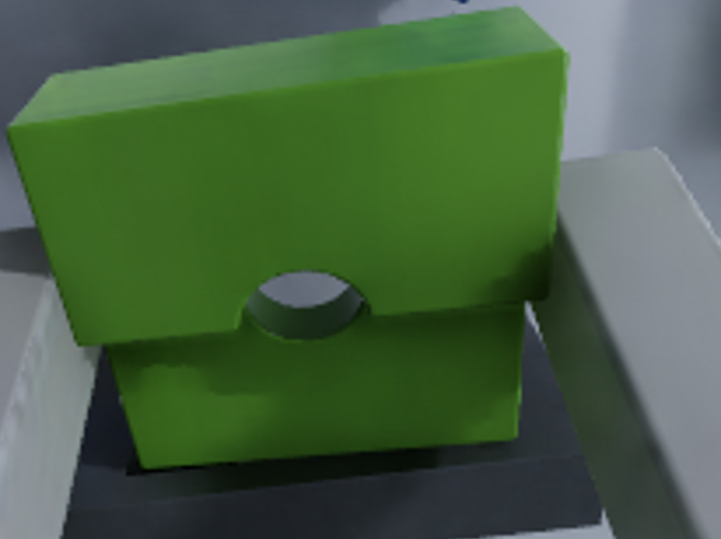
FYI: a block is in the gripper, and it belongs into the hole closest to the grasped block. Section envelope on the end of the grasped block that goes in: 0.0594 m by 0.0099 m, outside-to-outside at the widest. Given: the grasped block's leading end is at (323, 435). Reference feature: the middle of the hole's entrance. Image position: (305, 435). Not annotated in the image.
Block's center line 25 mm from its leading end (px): (306, 303)
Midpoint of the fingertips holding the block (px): (299, 238)
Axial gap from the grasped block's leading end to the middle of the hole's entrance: 1.4 mm
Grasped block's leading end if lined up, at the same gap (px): (304, 428)
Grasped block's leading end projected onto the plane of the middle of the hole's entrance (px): (323, 441)
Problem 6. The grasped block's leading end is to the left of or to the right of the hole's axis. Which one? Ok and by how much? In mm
Right, 2.9 mm
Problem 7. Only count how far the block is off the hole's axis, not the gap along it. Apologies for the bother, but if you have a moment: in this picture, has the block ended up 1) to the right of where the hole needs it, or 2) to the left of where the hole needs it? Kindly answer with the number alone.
1
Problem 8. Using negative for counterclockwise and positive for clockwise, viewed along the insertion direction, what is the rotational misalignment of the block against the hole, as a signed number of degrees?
+3°
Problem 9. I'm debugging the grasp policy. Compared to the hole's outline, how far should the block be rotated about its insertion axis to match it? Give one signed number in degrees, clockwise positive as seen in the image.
-3°
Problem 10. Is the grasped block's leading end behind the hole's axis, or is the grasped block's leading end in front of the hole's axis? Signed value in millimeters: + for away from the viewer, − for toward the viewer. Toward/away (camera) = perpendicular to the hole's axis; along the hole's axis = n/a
-2.3
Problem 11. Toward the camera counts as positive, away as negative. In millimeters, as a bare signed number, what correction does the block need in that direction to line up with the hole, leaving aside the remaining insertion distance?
-2.3
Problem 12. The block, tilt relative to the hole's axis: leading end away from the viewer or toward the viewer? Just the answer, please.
Away
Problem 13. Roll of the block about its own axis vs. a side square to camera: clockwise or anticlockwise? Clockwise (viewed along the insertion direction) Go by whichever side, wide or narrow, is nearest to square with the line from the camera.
Clockwise
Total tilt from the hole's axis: 2°
